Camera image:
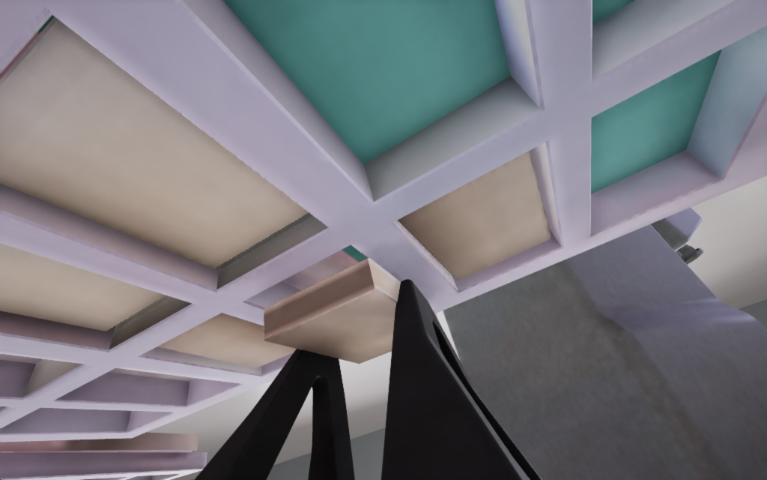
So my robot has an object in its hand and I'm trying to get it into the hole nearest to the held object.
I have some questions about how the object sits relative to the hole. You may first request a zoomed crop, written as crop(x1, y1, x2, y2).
crop(150, 120, 510, 480)
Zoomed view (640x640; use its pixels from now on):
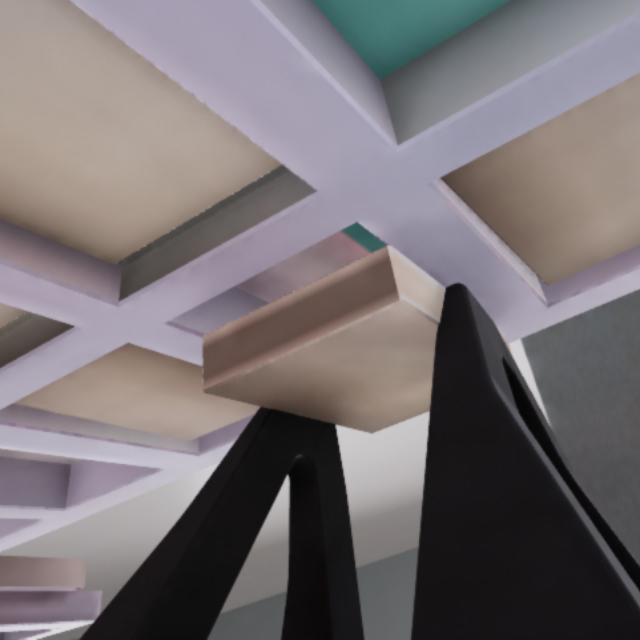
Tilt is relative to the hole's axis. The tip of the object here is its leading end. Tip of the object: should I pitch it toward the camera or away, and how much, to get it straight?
Away, 1.5°
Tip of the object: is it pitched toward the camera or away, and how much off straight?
Toward, 1.5°
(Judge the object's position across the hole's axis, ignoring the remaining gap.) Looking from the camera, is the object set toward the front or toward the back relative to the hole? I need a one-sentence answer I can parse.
It is set toward the front.
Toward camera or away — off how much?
2.3 mm toward the camera.
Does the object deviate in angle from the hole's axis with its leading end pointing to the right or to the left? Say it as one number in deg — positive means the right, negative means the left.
-0.6
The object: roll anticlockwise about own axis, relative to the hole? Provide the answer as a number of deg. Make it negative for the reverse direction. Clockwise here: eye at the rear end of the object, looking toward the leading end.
-1.1
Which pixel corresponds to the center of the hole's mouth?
(353, 325)
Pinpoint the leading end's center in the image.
(373, 334)
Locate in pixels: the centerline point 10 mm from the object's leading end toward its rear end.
(383, 383)
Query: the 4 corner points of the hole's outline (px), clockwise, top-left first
(166, 323), (357, 221), (494, 327), (350, 390)
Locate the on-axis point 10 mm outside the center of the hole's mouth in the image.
(360, 372)
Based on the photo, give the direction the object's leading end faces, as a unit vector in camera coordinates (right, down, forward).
[-0.22, -0.80, 0.56]
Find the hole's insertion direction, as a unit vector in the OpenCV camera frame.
[-0.21, -0.78, 0.58]
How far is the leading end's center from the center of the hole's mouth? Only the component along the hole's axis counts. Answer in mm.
3.8 mm
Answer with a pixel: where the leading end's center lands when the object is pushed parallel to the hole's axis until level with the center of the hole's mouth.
(370, 316)
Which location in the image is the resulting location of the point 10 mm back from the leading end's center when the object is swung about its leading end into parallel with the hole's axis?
(383, 383)
